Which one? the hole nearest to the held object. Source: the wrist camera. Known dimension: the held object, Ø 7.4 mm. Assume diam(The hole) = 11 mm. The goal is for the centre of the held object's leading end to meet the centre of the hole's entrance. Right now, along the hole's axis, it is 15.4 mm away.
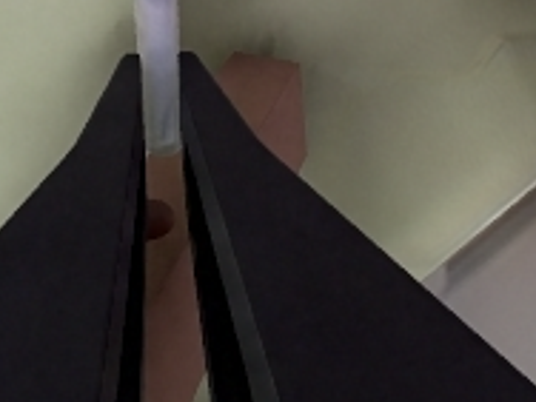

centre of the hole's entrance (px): (147, 218)
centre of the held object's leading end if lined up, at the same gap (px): (138, 147)
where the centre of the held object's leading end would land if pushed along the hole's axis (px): (171, 218)
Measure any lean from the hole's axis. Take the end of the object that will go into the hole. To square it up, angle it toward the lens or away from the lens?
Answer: Toward the lens
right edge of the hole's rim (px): (175, 215)
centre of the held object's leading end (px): (162, 146)
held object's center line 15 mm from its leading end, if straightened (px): (154, 73)
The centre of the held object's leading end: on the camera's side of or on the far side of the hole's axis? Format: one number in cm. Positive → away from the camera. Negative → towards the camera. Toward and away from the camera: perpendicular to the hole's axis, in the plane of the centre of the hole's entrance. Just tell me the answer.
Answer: -0.06
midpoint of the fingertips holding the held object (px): (160, 78)
